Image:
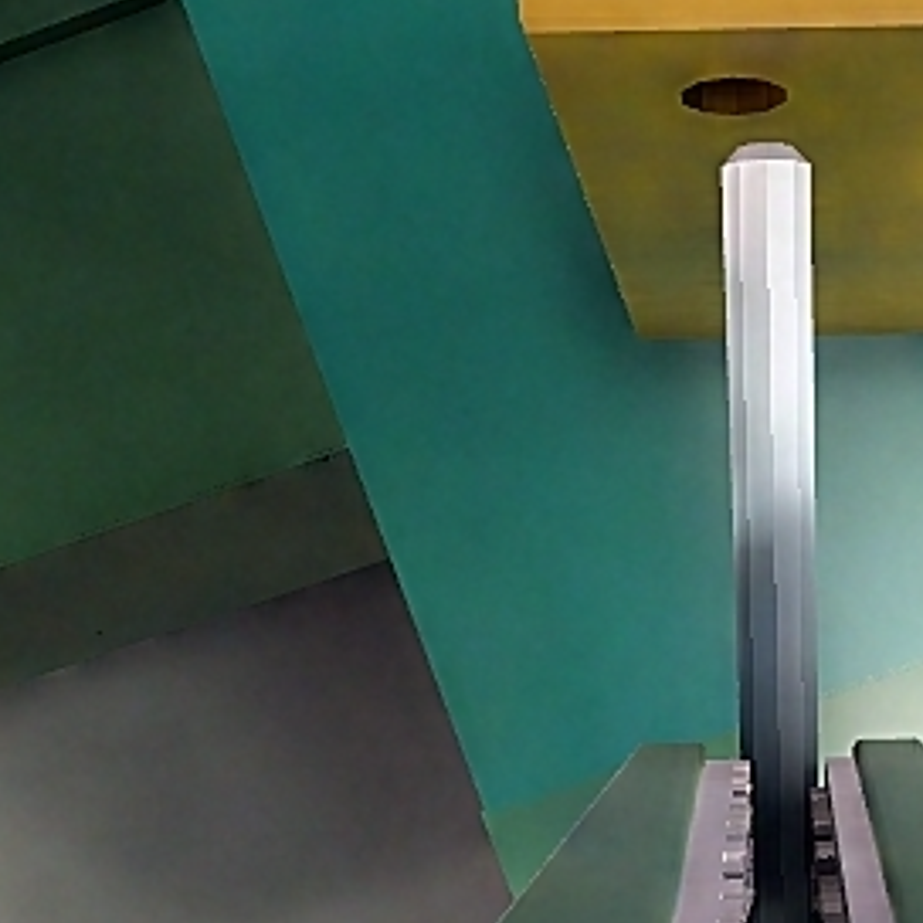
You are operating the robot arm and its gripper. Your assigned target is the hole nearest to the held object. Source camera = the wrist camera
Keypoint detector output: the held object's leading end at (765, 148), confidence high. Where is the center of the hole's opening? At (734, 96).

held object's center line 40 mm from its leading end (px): (781, 828)
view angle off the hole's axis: 73°
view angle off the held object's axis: 81°
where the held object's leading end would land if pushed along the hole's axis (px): (764, 85)
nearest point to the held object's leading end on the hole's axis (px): (735, 158)
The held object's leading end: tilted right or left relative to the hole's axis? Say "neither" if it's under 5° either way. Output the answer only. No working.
neither
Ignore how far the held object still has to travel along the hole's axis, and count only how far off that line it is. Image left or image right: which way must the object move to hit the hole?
Image left
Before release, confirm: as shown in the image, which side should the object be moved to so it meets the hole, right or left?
Left
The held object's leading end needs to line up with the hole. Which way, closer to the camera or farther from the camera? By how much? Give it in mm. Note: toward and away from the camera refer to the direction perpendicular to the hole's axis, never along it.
farther, 2 mm
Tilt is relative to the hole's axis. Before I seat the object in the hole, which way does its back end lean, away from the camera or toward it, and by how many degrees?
Away from the camera, by 6 degrees.
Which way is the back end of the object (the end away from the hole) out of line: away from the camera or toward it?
Away from the camera
